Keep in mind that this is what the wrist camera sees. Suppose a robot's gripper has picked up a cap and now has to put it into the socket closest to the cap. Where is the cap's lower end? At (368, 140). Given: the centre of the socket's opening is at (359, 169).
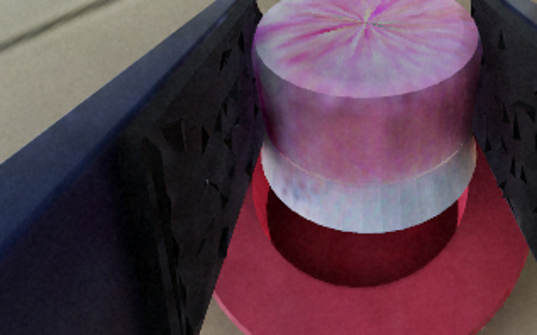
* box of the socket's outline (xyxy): [252, 80, 468, 286]
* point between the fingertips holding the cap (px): (365, 60)
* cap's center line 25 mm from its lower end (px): (366, 24)
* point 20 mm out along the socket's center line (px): (355, 120)
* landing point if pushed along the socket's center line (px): (369, 160)

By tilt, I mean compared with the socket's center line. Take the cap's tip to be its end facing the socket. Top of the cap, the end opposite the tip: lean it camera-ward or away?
Camera-ward

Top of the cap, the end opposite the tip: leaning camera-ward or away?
Away

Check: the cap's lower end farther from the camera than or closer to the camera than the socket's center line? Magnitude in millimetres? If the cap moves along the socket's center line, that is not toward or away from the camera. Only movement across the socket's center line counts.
farther, 1.8 mm

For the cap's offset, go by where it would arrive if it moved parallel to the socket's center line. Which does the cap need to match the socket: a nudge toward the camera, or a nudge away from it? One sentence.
It needs a nudge toward the camera.

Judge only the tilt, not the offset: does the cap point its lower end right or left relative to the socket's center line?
left

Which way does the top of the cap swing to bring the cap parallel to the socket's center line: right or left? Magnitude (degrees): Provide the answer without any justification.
left, 2°
